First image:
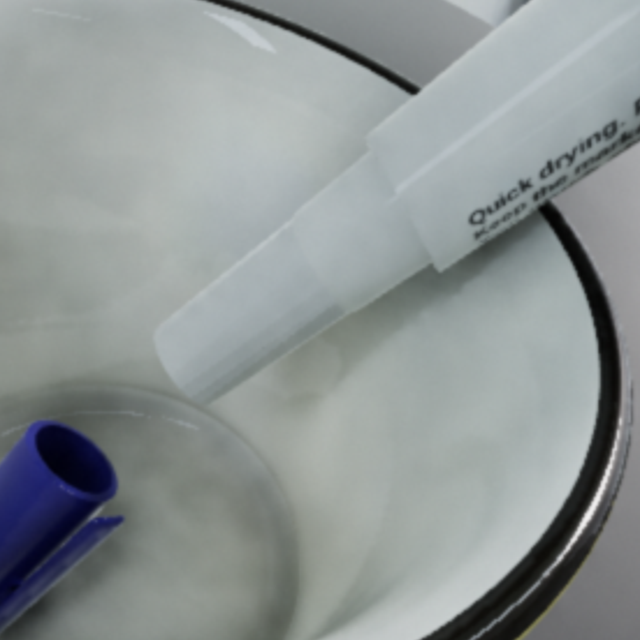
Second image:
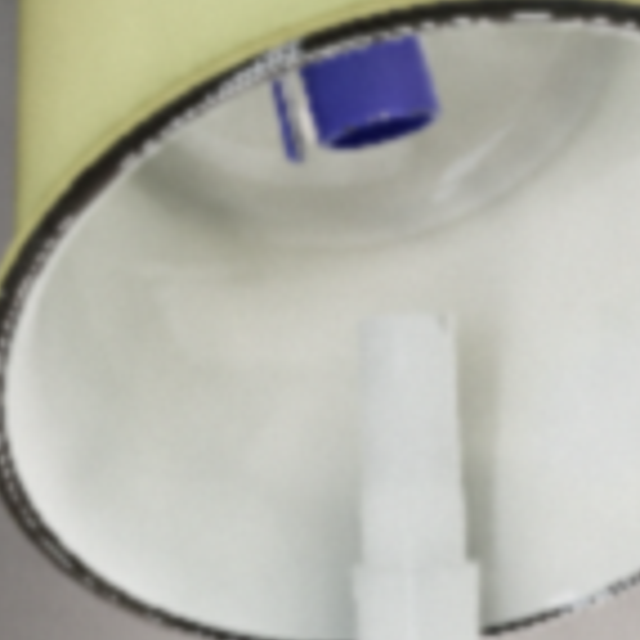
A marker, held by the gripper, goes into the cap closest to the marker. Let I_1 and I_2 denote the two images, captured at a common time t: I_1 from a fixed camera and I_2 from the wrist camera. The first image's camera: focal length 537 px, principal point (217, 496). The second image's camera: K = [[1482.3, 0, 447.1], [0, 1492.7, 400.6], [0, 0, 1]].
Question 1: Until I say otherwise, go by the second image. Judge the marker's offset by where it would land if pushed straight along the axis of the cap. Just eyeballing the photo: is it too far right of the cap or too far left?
It's too far left.
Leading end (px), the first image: (186, 365)
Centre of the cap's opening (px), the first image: (75, 458)
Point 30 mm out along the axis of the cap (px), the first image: (212, 306)
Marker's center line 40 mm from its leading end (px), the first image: (502, 133)
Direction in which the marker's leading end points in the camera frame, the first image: [-0.77, 0.43, 0.48]
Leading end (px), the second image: (404, 317)
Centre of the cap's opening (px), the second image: (381, 131)
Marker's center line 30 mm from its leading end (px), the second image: (414, 564)
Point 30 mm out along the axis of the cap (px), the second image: (444, 369)
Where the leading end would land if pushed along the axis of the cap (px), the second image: (356, 138)
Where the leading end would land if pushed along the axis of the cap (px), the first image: (84, 475)
